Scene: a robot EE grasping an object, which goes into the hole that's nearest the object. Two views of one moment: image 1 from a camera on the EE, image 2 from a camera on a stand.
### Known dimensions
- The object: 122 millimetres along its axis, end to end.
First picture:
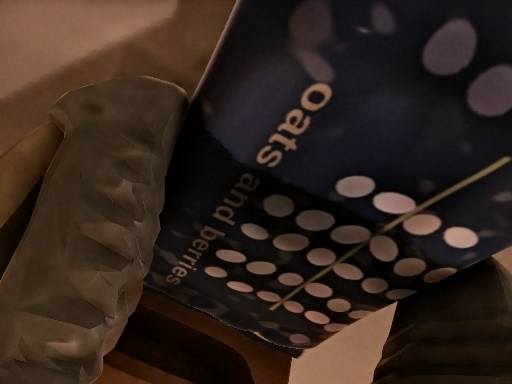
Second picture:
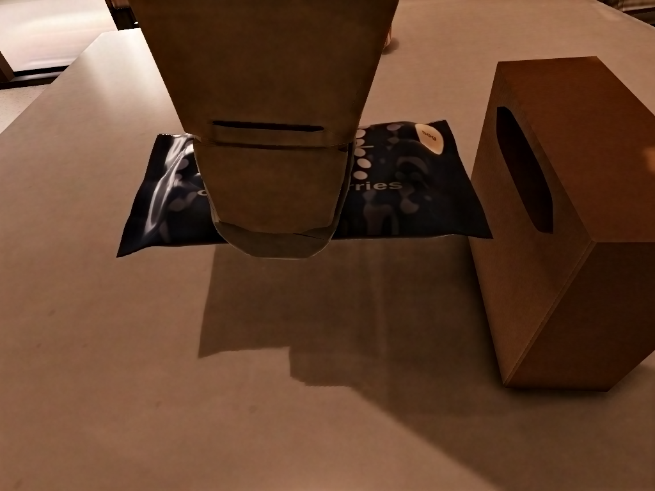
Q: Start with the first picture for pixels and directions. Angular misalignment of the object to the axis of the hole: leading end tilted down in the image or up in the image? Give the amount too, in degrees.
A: 1° up

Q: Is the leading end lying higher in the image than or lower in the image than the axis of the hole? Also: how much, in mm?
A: 4.8 mm higher

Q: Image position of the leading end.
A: (203, 316)

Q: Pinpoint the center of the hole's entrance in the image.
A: (166, 343)

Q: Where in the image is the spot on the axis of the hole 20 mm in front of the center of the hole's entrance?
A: (192, 324)

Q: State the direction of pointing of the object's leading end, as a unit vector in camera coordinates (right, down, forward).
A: [-0.45, 0.54, 0.71]

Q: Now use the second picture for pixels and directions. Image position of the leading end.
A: (467, 169)

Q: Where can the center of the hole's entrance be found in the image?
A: (519, 160)

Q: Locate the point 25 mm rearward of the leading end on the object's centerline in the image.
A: (395, 172)

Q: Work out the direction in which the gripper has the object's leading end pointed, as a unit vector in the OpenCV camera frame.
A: [1.00, -0.03, -0.04]

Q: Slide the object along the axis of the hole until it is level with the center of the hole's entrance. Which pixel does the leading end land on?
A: (511, 168)

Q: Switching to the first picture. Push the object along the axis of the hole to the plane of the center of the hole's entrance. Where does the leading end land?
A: (184, 331)
